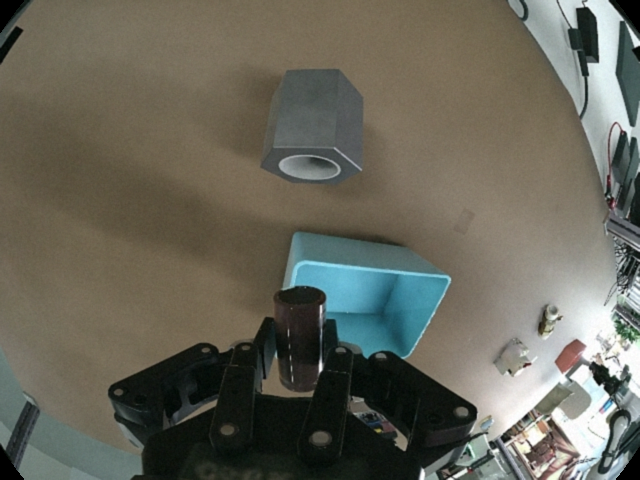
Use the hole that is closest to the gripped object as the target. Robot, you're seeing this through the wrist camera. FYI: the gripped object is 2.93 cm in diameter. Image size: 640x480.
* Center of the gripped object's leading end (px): (299, 295)
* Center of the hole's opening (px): (309, 168)
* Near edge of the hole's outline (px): (310, 156)
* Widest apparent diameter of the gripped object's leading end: 54 px
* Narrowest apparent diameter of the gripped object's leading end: 23 px
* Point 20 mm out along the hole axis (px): (306, 202)
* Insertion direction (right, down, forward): [0.07, -0.99, 0.13]
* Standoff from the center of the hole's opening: 70 mm
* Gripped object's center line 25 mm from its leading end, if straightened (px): (296, 339)
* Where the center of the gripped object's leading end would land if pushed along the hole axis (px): (309, 171)

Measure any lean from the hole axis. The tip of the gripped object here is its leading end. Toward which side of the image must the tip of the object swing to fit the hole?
Right

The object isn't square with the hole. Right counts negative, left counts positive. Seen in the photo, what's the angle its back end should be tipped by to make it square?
5°

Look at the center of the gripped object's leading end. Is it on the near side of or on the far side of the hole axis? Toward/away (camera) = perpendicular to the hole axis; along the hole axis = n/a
Far side

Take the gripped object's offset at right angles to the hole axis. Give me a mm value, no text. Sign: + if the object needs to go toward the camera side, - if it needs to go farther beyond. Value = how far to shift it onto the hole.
5

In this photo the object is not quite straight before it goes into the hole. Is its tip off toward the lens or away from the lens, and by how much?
Toward the lens, 20°

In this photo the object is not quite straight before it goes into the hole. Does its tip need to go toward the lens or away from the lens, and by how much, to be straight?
Away from the lens, 20°
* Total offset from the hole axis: 5 mm
